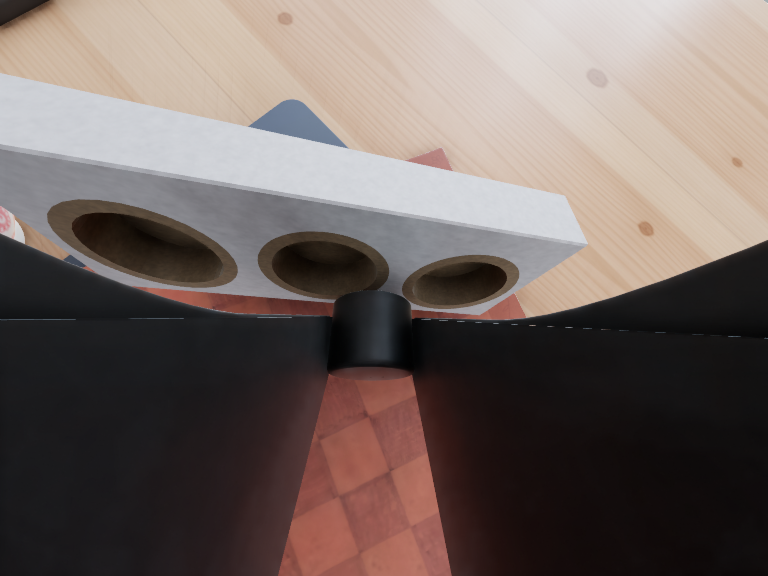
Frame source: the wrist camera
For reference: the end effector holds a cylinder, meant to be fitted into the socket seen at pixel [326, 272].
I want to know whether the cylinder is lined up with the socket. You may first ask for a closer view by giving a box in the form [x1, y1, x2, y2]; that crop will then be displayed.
[200, 150, 490, 440]
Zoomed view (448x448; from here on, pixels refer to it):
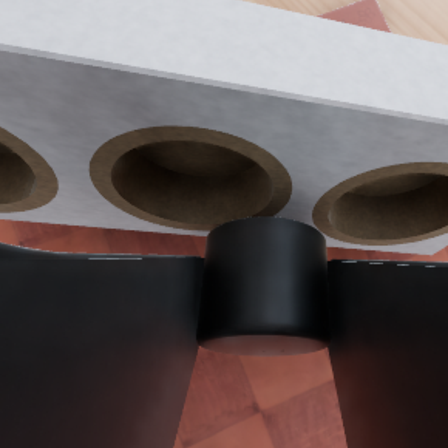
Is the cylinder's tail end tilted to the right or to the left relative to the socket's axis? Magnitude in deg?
0.9° left
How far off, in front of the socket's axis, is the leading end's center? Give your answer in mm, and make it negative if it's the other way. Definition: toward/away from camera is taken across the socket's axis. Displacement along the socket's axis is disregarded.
-11.3
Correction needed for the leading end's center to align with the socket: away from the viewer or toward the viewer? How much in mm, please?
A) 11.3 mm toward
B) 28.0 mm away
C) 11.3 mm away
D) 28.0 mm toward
A
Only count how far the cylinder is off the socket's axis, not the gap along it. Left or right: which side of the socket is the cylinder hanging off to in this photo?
right
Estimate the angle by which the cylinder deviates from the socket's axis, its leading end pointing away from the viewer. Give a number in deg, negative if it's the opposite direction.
0.3
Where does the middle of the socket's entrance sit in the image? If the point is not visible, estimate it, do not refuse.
(195, 189)
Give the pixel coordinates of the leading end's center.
(266, 243)
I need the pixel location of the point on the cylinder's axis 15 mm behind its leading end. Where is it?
(265, 304)
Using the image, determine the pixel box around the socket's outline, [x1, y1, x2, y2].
[111, 140, 273, 224]
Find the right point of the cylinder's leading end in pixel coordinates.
(324, 246)
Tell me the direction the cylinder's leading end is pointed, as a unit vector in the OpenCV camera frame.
[0.00, -0.88, 0.47]
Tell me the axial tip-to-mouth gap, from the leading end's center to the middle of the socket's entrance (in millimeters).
7.2
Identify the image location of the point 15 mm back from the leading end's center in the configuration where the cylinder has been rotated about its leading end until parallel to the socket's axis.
(266, 305)
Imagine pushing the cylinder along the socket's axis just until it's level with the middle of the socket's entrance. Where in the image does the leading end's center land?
(266, 216)
